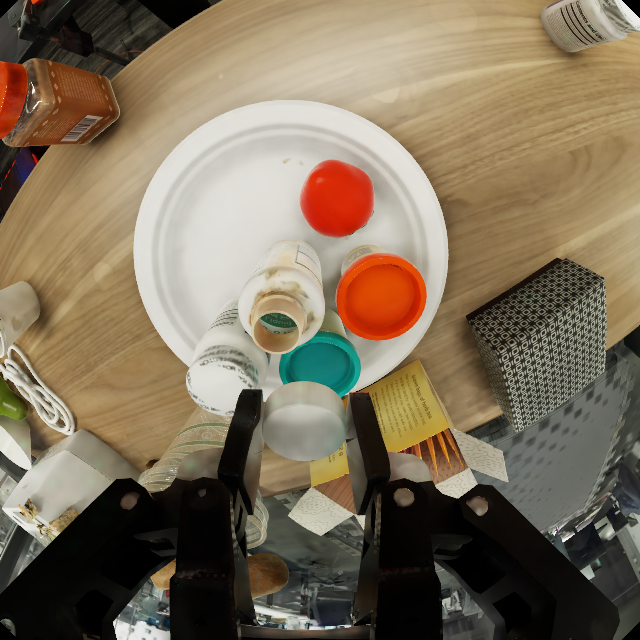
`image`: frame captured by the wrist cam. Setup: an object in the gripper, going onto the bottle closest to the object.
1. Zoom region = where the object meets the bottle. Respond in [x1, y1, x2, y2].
[190, 290, 400, 500]
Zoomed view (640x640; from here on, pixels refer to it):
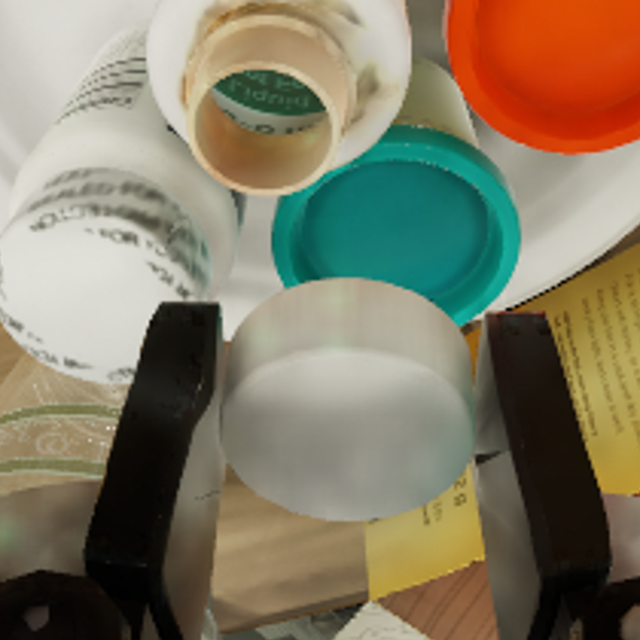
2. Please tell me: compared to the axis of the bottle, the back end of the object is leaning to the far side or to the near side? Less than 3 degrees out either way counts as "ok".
ok
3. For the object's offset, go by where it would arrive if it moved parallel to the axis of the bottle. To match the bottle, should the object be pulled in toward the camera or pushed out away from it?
Pulled in
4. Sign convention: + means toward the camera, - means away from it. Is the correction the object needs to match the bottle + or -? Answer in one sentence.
The correction is +.
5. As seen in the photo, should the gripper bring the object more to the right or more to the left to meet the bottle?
It should bring it more to the left.
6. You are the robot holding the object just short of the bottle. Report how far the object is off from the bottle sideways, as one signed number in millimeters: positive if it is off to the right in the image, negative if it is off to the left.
+14 mm
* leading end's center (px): (349, 372)
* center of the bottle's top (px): (262, 132)
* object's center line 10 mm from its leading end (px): (346, 437)
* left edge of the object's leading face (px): (226, 356)
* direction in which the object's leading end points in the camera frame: [-0.02, -0.43, 0.90]
